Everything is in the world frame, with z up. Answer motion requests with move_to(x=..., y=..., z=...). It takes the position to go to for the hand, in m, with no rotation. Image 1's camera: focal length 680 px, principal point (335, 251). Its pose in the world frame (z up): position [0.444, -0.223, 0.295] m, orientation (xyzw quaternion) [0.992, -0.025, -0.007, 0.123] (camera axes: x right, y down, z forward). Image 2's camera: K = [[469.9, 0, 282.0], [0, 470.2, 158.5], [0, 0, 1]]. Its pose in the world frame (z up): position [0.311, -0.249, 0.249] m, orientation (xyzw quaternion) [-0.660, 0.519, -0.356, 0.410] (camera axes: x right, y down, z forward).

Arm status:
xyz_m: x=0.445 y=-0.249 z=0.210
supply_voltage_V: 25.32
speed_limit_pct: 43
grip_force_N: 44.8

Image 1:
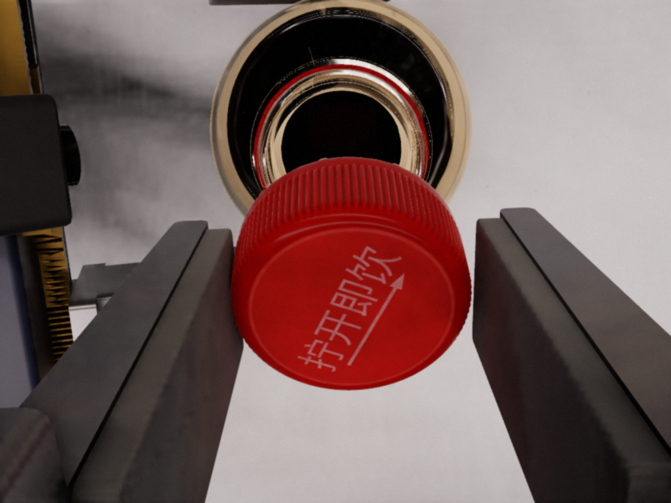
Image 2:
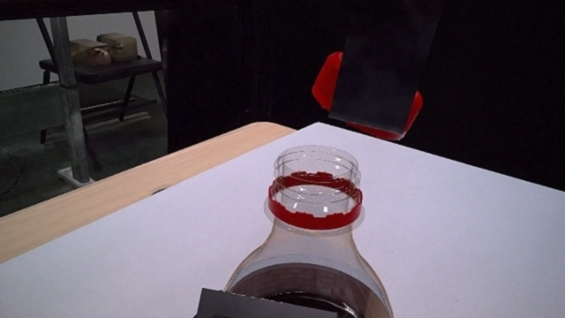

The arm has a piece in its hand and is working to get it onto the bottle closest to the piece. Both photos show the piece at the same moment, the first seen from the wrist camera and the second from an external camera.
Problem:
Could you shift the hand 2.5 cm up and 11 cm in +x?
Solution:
move_to(x=0.555, y=-0.249, z=0.235)
